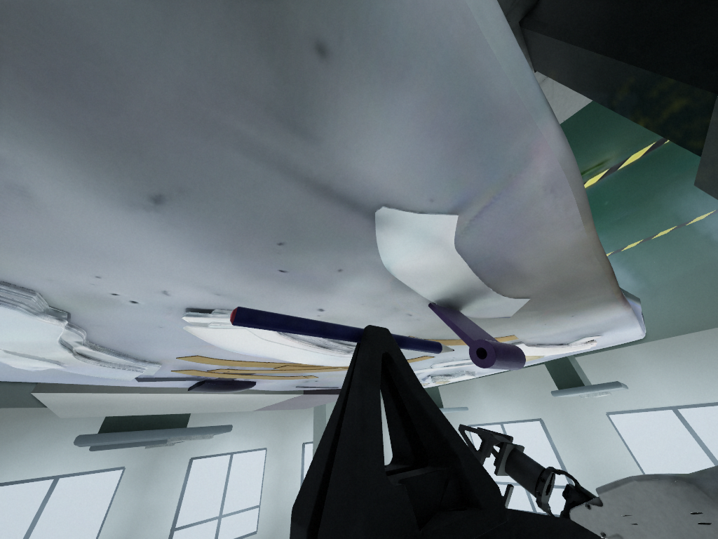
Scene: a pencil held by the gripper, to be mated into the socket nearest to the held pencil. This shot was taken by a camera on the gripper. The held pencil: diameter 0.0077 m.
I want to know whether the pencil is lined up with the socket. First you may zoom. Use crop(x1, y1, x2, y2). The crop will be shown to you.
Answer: crop(410, 290, 520, 400)
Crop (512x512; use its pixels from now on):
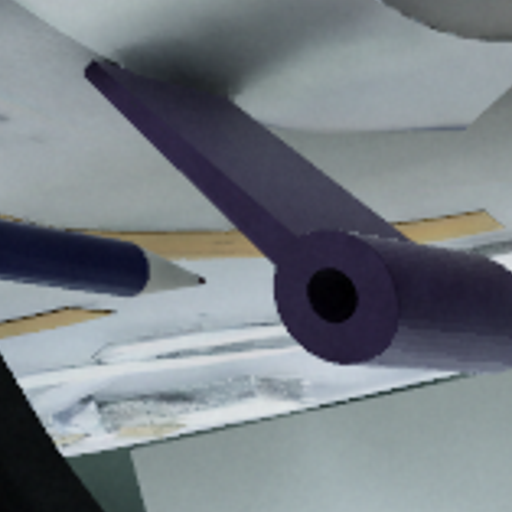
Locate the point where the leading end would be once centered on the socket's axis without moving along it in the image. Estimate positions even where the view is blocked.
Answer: x=192, y=279
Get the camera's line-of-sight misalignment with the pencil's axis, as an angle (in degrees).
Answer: 35
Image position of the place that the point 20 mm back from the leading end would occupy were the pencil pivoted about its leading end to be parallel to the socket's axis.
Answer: x=114, y=271
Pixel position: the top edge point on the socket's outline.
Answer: x=330, y=267
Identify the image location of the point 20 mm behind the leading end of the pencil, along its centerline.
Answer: x=116, y=267
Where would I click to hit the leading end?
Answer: x=205, y=281
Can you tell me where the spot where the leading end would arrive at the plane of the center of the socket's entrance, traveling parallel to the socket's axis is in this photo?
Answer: x=345, y=297
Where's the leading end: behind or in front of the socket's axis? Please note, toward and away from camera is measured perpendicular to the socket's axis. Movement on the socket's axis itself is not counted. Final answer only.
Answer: In front
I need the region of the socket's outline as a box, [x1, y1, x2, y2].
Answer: [307, 268, 357, 323]
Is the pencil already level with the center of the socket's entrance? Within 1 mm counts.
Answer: No
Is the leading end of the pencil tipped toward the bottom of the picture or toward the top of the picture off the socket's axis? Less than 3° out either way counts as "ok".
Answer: ok
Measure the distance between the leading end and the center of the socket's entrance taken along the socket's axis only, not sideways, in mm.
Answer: 36.5
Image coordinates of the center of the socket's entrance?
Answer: x=331, y=295
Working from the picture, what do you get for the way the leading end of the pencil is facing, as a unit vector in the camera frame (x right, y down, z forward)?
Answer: [0.84, 0.27, 0.48]
